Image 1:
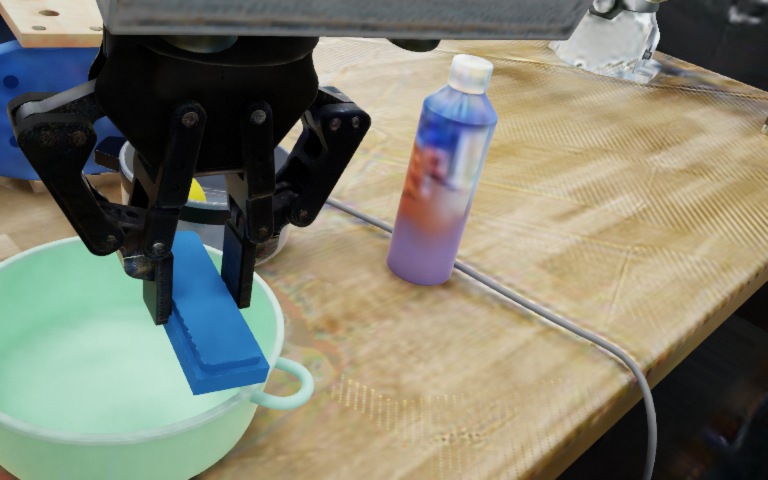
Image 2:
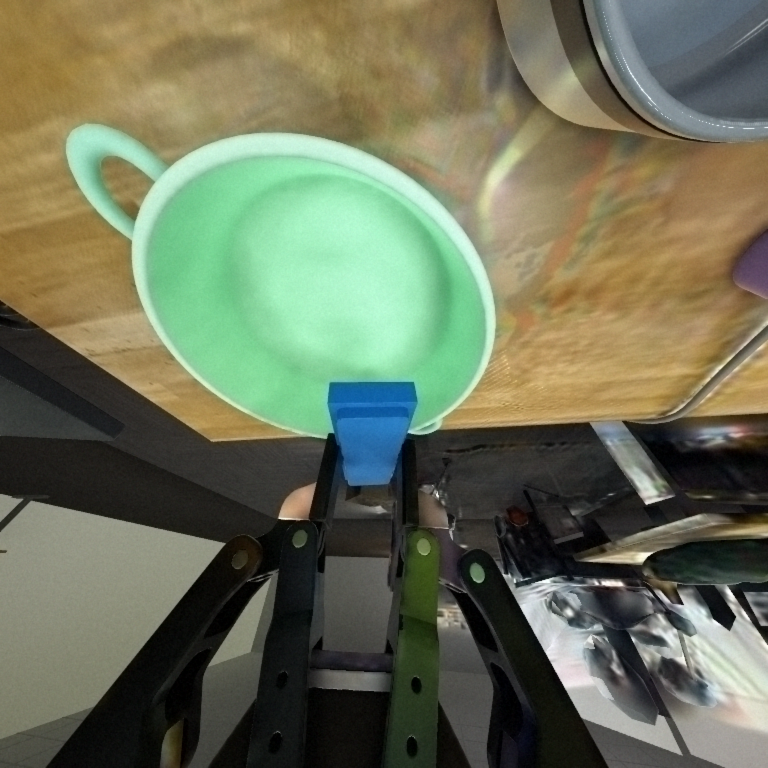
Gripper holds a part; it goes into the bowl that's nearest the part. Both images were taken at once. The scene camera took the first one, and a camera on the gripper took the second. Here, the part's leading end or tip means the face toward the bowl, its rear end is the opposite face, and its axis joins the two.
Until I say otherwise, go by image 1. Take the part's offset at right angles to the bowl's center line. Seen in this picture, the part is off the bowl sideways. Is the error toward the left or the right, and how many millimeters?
Toward the right, 30.8 mm
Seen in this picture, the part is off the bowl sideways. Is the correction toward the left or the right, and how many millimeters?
Toward the left, 30.8 mm
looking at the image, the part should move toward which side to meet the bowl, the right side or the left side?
the left side
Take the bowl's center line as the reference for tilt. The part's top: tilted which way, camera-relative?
Toward the camera.
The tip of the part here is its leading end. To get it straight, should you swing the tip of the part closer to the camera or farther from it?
closer
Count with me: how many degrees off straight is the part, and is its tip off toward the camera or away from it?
2.2 degrees, away from the camera.
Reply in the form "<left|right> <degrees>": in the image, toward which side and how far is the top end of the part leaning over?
right 6.8
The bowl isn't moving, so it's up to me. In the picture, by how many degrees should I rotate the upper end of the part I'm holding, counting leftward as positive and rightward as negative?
6.8°
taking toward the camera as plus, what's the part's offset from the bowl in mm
+22.9 mm
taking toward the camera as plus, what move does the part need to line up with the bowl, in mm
-22.9 mm
